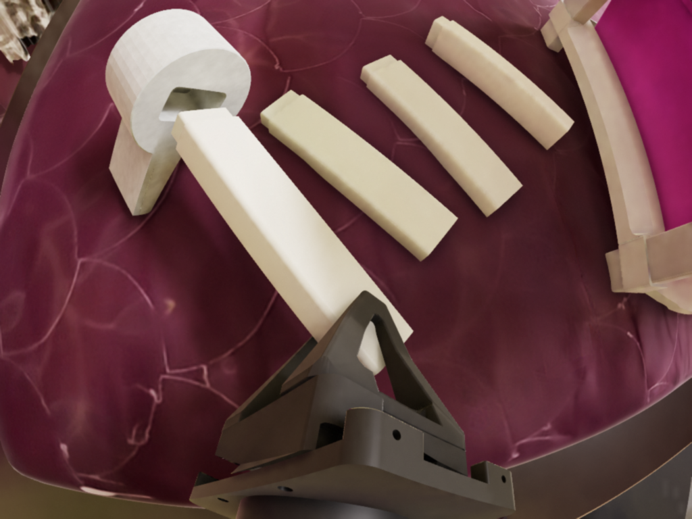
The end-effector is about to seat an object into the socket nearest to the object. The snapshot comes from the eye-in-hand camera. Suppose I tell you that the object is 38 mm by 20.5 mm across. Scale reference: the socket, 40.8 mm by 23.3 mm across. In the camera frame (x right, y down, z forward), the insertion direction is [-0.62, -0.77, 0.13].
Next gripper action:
Roll the object 9° clockwise, as seen from its rear end. Move the object 0.23 cm right and 0.18 cm closer to the camera. Then slide it straight in.

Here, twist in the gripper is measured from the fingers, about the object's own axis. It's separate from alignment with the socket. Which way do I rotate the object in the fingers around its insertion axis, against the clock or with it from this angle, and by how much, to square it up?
With the clock, 9°
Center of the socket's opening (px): (193, 106)
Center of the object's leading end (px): (199, 120)
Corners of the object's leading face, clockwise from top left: (178, 112), (227, 107), (217, 128), (170, 135)
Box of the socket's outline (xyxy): [156, 86, 228, 122]
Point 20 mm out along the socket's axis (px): (209, 126)
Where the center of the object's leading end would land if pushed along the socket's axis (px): (191, 110)
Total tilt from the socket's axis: 2°
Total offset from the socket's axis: 0.29 cm
